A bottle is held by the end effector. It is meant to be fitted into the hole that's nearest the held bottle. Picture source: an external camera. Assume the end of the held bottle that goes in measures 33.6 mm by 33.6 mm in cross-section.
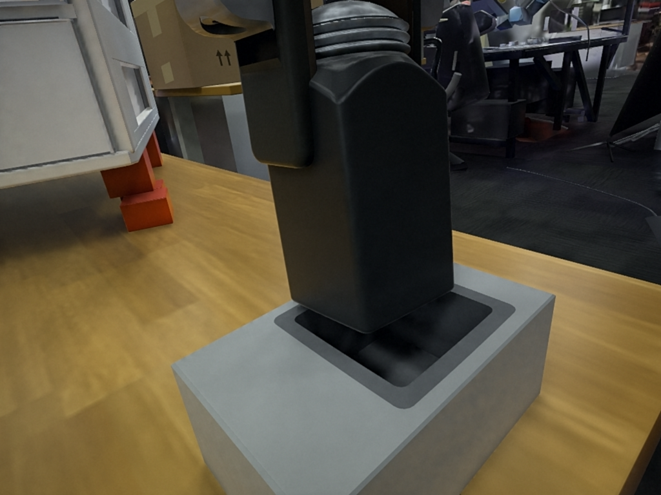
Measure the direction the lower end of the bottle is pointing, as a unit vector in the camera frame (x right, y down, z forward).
[0.13, 0.95, 0.27]
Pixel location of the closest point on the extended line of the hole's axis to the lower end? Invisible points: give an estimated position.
x=390, y=303
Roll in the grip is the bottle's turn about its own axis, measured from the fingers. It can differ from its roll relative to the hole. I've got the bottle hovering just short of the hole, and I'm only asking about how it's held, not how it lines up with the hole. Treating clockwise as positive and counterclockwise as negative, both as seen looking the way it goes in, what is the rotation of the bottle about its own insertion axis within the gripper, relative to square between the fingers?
2°
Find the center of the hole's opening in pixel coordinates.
x=391, y=314
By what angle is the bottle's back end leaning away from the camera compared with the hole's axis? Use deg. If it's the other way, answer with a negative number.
9
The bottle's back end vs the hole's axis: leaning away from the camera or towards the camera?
Away
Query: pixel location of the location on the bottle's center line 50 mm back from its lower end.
x=349, y=105
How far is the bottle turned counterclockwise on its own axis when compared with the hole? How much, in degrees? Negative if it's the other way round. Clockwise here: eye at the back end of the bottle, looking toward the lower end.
-3
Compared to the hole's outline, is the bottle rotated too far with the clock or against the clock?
with
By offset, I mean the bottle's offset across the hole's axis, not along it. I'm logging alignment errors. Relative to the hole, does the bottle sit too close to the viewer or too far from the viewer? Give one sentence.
It sits too far from the viewer.
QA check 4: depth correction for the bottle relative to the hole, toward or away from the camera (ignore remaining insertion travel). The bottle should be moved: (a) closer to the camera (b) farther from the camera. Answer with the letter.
a
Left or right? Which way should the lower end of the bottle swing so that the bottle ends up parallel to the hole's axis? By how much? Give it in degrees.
Left, 2 degrees
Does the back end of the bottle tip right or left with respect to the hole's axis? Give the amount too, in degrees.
Left, 2 degrees
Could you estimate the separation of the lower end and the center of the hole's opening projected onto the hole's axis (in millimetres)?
3.5 mm
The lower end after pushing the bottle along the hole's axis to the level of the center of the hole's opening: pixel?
x=371, y=305
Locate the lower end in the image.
x=370, y=294
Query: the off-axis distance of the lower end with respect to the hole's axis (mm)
7.0 mm
